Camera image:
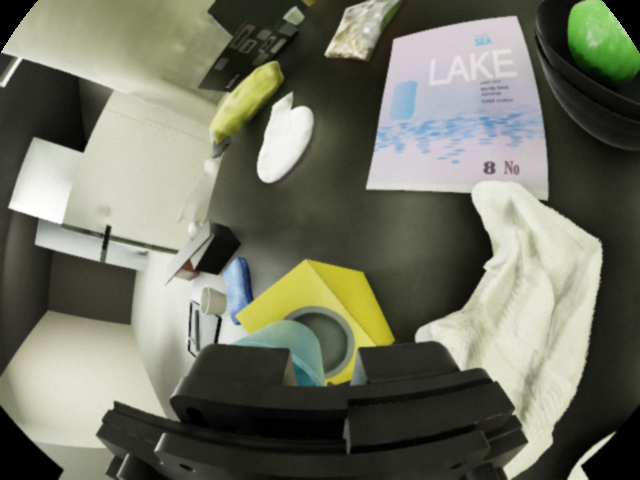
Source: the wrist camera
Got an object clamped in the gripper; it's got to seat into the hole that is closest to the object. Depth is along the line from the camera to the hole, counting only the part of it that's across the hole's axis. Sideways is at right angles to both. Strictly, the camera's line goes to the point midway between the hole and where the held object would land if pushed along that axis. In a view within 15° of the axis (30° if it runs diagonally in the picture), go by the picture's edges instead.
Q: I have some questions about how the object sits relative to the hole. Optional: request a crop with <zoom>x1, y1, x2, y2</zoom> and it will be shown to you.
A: <zoom>170, 280, 370, 480</zoom>
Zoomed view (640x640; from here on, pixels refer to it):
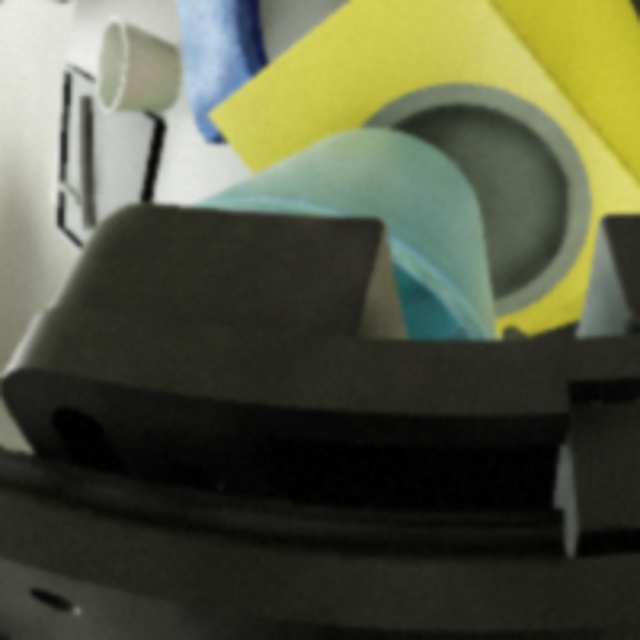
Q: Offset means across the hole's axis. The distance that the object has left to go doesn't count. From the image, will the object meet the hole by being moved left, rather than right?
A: No
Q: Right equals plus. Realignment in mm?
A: 18.8 mm
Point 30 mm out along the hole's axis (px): (451, 246)
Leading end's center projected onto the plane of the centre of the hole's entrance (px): (382, 217)
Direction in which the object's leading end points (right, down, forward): [0.10, 0.00, 1.00]
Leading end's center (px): (380, 220)
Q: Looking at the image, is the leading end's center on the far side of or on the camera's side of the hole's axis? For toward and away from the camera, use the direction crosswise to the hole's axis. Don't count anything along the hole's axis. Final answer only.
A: Far side
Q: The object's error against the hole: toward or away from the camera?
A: Away
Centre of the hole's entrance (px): (461, 208)
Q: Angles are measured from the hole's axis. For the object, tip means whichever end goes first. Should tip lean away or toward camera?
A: away
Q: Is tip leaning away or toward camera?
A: toward
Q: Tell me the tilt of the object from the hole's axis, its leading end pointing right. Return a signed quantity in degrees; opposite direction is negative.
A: 0
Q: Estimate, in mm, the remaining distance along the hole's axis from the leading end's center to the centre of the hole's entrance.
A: Can't tell exactly at this size: about 0 to 20 mm. A closer look would help.
